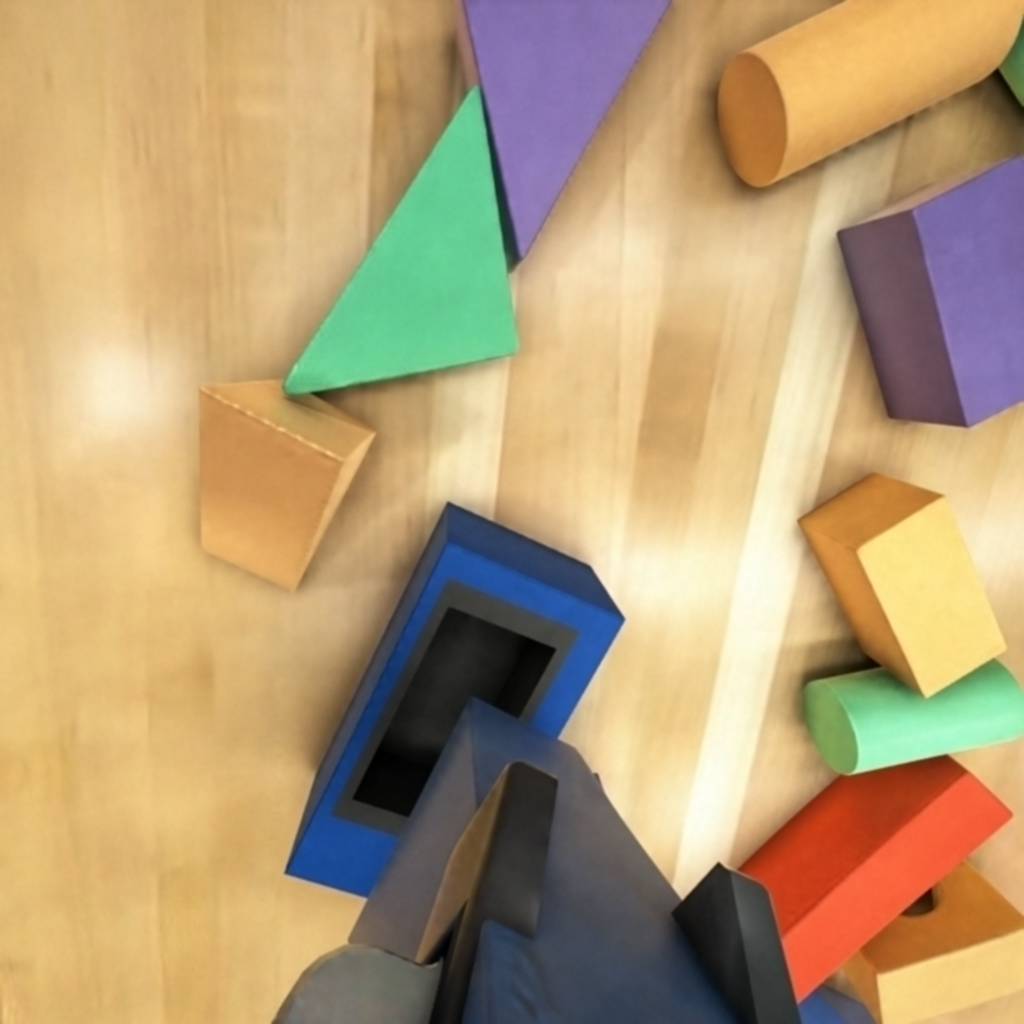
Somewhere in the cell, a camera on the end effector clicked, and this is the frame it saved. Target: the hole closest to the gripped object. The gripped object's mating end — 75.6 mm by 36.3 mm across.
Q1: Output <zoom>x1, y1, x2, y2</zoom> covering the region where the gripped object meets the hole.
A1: <zoom>130, 394, 760, 1024</zoom>
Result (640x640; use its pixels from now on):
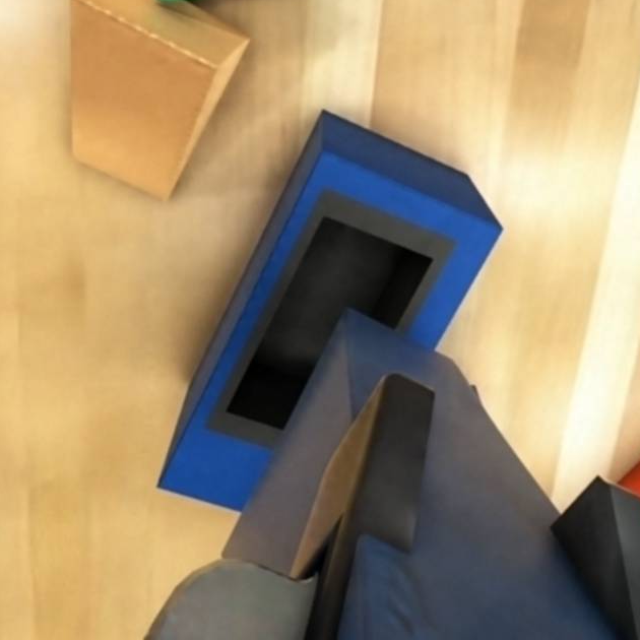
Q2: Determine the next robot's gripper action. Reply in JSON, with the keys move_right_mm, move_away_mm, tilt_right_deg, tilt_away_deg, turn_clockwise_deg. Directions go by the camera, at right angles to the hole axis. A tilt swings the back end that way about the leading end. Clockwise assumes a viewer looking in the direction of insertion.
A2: {"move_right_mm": -3.5, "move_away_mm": -19.6, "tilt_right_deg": 1, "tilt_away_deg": 24, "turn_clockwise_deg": -3}
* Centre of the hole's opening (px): (327,336)
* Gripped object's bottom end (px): (341,452)
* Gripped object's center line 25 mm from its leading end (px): (341,491)
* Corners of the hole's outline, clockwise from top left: (324,214), (434,259), (330,446), (225,411)
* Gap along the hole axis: 27.7 mm
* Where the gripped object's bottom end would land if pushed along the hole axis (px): (339,387)
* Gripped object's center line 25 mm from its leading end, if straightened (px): (343,531)
